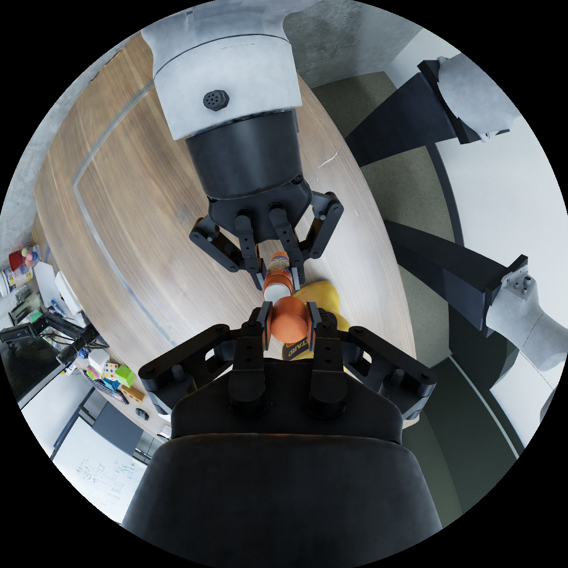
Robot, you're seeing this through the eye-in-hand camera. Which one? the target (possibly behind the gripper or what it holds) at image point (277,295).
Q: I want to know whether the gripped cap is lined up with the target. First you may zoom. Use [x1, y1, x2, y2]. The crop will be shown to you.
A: [230, 250, 330, 350]
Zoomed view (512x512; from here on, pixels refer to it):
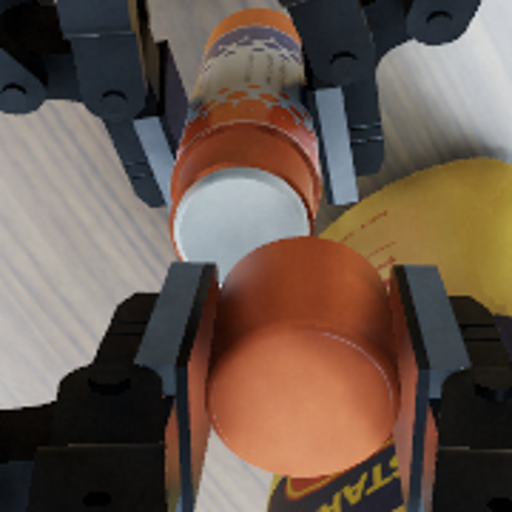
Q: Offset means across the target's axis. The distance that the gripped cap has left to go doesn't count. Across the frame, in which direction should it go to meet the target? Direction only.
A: left
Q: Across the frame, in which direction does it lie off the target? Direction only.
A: right
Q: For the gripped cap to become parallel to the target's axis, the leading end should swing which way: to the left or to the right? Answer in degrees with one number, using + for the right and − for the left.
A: 0
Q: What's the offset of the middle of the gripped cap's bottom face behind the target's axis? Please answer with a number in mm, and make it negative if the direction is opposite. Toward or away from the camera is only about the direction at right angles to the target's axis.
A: 5
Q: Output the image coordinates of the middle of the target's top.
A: (240, 235)
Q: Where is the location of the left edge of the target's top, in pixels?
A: (172, 230)
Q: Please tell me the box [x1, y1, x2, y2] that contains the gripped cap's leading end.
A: [216, 236, 390, 383]
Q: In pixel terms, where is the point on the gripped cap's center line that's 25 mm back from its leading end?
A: (302, 408)
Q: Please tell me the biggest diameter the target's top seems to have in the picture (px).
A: 134 px
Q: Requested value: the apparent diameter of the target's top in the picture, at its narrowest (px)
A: 118 px
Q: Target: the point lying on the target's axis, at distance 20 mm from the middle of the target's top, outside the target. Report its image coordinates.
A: (232, 296)
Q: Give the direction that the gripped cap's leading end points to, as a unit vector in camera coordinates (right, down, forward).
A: [0.03, -0.41, 0.91]
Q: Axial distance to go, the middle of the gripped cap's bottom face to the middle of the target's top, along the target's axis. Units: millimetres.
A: 16 mm
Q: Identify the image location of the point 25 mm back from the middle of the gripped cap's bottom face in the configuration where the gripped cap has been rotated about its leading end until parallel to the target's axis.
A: (303, 409)
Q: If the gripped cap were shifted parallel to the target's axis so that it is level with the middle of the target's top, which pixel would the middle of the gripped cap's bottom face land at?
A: (303, 264)
